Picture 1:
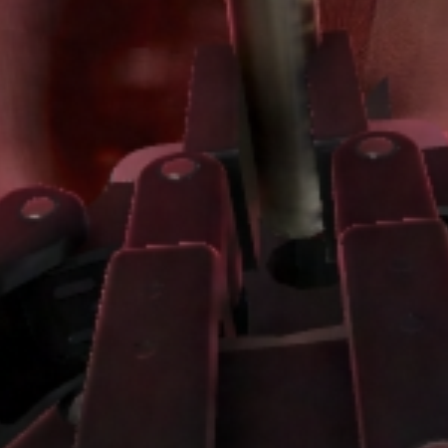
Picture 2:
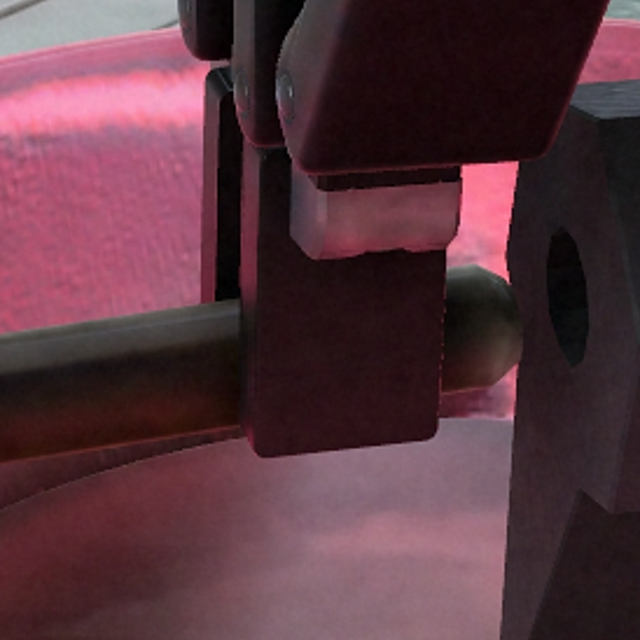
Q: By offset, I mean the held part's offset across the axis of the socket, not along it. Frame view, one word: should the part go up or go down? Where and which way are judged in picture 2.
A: up

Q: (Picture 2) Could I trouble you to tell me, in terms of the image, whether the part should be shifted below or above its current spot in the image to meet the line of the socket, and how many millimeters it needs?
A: Above, 2.2 mm

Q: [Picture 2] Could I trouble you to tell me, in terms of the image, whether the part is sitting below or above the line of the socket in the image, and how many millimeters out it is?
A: Below, 2.2 mm

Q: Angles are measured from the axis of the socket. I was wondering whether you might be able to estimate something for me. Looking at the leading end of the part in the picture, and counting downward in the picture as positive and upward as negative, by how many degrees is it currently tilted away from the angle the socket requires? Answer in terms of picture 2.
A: -3°

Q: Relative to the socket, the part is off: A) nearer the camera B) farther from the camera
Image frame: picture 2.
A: A

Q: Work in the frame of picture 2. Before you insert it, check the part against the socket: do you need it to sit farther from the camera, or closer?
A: Farther

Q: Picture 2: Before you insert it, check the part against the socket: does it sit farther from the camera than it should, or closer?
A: Closer
